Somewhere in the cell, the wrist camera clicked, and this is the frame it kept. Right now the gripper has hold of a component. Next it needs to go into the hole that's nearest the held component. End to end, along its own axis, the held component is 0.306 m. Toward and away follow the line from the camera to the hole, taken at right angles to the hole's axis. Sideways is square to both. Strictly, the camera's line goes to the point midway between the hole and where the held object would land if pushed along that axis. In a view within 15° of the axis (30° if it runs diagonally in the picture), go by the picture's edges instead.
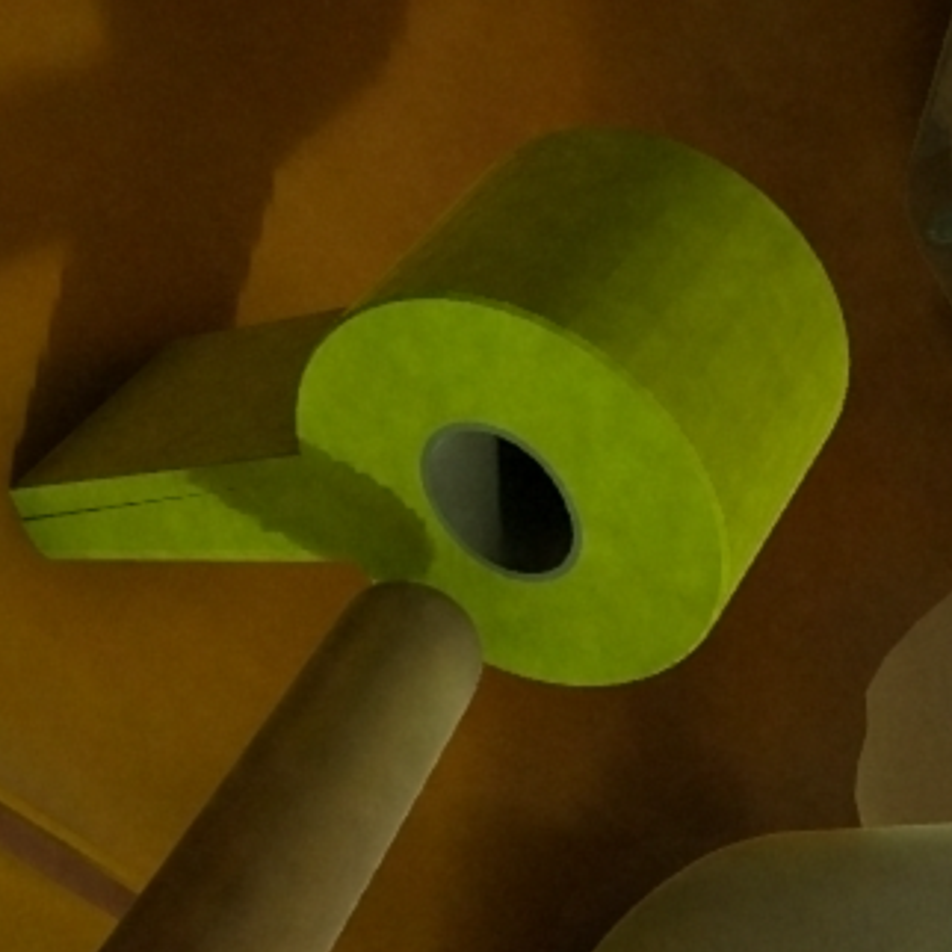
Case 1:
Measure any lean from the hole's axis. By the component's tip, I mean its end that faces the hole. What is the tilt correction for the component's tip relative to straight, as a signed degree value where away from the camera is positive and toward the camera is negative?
-11°

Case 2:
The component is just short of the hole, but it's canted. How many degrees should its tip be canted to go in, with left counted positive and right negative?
-4°

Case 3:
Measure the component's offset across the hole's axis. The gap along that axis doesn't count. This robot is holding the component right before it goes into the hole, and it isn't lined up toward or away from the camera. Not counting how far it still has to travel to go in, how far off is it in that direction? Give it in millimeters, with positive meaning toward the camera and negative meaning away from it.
-9.4 mm

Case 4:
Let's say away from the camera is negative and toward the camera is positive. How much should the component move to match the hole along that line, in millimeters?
+9.4 mm

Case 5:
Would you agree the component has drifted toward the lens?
No
